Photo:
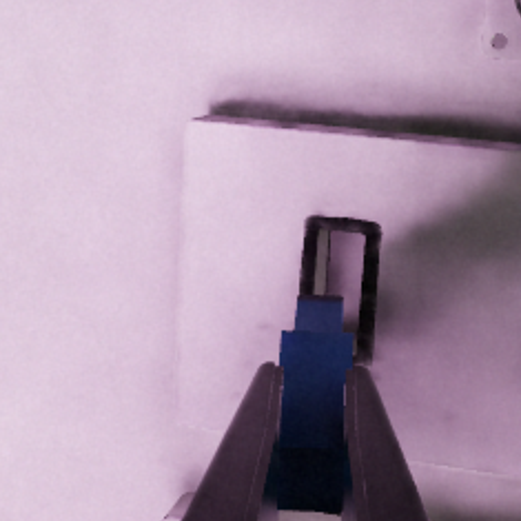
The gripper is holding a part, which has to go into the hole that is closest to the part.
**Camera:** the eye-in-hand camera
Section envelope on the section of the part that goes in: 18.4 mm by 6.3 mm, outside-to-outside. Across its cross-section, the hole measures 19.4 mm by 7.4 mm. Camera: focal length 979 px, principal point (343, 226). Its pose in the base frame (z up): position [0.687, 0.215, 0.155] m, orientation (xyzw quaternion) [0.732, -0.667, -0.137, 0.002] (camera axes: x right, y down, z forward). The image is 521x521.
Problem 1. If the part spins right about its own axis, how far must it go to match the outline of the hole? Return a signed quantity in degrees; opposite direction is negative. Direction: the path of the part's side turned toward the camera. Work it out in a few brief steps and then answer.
Across its leading end, its midline runs from (296, 350) to (341, 351)
Matched to the hole, that would run from (296, 349) to (341, 351)
So it's rolled about 1° left
So: 1

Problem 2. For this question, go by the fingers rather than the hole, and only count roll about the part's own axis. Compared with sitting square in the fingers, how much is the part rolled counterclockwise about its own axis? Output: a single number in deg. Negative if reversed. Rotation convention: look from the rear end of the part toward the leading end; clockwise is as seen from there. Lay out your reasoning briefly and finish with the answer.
Across its leading end, its midline runs from (296, 350) to (341, 351)
Square in the fingers, that would run from (296, 349) to (341, 351)
So it's rolled about 0°
So: 0

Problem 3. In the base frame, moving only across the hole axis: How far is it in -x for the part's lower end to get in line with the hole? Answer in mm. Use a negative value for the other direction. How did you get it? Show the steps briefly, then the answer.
Move right ≈ 0.5 mm, along [0.07, -1.00, 0.00]
Move down in the image ≈ -5.8 mm, along [-1.00, -0.07, 0.00]
x: 0.5 × 0.07 + -5.8 × -1.0 = 5.8 mm
So: -5.8

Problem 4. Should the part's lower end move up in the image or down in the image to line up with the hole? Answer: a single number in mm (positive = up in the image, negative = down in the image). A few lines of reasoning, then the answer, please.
Leading end at (319, 350), hole at (336, 293)
Gap along the axis ≈ 9.8 mm
Pushed straight in, it lands at (333, 330)
Its miss has a component of 37.1 px down in the image
Scale that way ≈ 6.41 px/mm
Offset = 37.1 / 6.41 = 5.8 mm
So: 5.8

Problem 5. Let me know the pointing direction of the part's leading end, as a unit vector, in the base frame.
[0.27, 0.19, -0.94]

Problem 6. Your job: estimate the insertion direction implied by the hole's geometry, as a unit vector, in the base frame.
[0.00, 0.00, -1.00]

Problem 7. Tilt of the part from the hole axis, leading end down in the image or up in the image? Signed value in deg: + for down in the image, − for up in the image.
-16

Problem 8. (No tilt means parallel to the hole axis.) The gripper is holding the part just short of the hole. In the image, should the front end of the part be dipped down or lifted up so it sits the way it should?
down

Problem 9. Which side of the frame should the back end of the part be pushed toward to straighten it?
Left

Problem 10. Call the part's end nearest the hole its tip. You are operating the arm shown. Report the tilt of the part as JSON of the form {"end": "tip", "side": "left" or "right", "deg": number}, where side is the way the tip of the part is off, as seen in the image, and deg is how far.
{"end": "tip", "side": "left", "deg": 10}

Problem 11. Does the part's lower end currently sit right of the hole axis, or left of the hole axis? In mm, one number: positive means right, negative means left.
-0.5

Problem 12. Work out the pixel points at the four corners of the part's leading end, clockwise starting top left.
(297, 294), (343, 296), (339, 403), (296, 402)

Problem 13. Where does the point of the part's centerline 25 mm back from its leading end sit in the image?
(310, 470)

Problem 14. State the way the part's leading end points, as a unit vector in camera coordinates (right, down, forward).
[0.02, -0.46, 0.89]

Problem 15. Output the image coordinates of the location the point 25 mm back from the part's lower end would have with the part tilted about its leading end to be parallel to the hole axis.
(271, 416)
